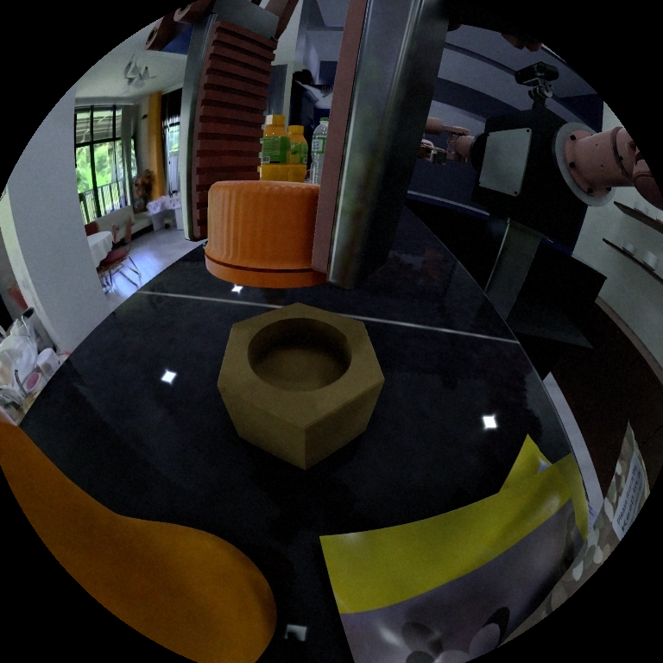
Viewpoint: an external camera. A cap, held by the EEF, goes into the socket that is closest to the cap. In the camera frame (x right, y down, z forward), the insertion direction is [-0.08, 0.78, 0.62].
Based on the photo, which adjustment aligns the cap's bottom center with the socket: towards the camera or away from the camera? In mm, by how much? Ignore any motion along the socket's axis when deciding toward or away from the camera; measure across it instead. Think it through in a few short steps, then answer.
Bottom at (276, 258), socket at (299, 348)
Gap along the axis ≈ 34.5 mm
Pushed straight in, it lands at (281, 364)
Its miss has a component of 14.9 px towards the camera
Scale that way ≈ 2.19 px/mm
Offset = 14.9 / 2.19 = 6.8 mm
Final answer: 6.8 mm away

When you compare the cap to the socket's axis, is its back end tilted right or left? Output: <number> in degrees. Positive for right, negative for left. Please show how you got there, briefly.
Bottom at (276, 258)
10 mm back along its center line: (279, 215)
If it were straight, that would be at (276, 216)
The difference has a component of 3.1 px right
At about 4.66 px/mm, that's 3.1 / 4.66 = 0.7 mm
Its back end leans asin(0.7 / 10) = 4° that way, so its bottom points left
Final answer: +4

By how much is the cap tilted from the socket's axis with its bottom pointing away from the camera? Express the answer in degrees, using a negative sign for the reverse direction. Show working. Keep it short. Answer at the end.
Bottom at (276, 258)
10 mm back along its center line: (279, 215)
If it were straight, that would be at (276, 216)
The difference has a component of 0.7 px away from the camera
At about 0.99 px/mm, that's 0.7 / 0.99 = 0.7 mm
Its back end leans asin(0.7 / 10) = 4° that way, so its bottom points towards the camera
Final answer: -4

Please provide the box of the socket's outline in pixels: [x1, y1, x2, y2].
[247, 317, 352, 391]

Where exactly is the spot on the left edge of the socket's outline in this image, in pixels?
(247, 350)

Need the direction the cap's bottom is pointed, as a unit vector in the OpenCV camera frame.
[-0.14, 0.82, 0.56]
